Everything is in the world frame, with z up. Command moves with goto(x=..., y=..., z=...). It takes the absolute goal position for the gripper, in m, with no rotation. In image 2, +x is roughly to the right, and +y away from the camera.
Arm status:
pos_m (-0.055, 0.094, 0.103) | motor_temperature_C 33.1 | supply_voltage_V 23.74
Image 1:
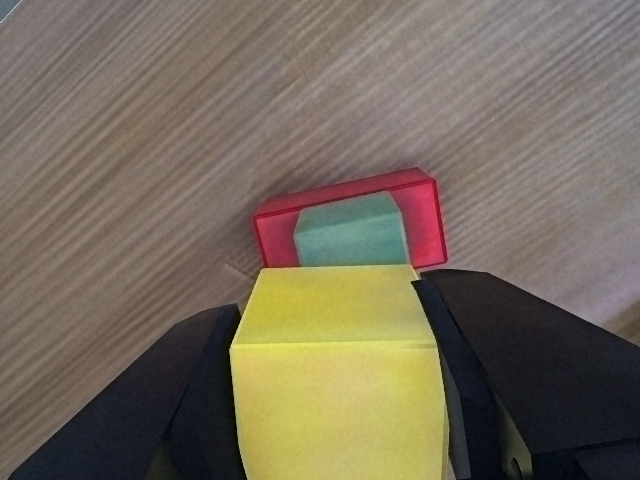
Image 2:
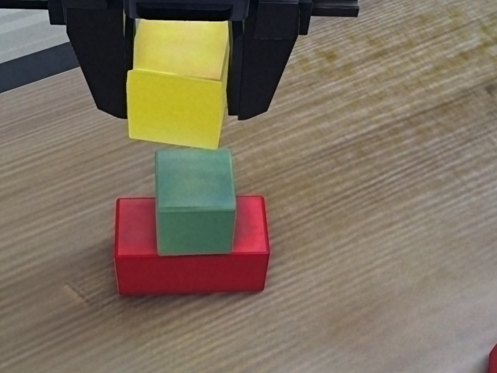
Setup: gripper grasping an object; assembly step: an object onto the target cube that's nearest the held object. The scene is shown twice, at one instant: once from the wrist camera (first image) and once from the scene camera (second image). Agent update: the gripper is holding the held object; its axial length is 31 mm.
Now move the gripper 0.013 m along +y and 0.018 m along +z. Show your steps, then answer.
Now at (-0.055, 0.094, 0.103)
Move by (0.000, 0.013, 0.018)
x: -0.055 + 0.000 = -0.055
y: 0.094 + 0.013 = 0.107
z: 0.103 + 0.018 = 0.121
=> goto(x=-0.055, y=0.107, z=0.121)
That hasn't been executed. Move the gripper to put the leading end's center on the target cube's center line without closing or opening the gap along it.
goto(x=-0.050, y=0.093, z=0.103)
